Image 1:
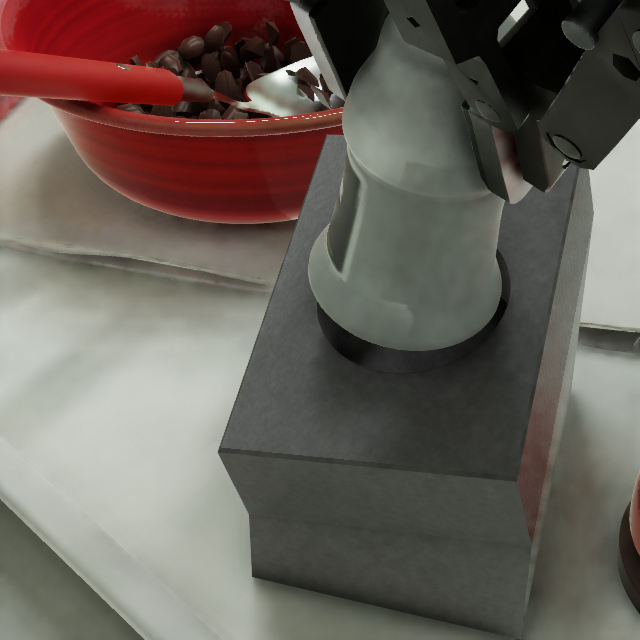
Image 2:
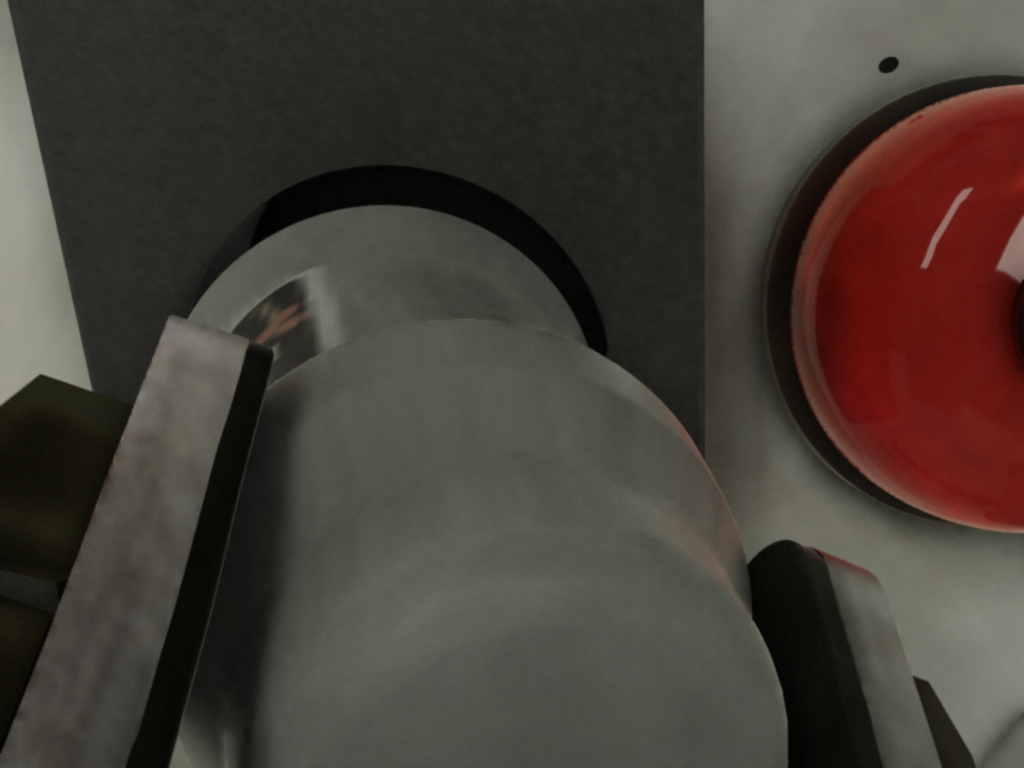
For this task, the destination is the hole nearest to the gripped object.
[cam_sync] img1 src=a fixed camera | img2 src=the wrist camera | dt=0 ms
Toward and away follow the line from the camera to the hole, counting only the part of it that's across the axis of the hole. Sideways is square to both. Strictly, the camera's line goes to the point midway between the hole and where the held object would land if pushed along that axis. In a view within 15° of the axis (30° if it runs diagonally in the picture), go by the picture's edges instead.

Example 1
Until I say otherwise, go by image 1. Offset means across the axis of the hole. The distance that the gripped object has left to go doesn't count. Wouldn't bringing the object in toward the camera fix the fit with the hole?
No
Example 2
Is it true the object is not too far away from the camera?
Yes
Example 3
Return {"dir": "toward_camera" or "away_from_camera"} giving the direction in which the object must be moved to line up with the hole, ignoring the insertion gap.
{"dir": "away_from_camera"}
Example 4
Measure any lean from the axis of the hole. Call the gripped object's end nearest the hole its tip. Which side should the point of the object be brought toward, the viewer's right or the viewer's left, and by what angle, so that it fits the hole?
The viewer's right, 19°
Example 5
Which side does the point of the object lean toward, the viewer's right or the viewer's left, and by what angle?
The viewer's left, 19°
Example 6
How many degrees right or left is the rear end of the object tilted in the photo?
19° right.
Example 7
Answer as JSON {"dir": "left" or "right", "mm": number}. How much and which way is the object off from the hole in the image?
{"dir": "left", "mm": 1.0}
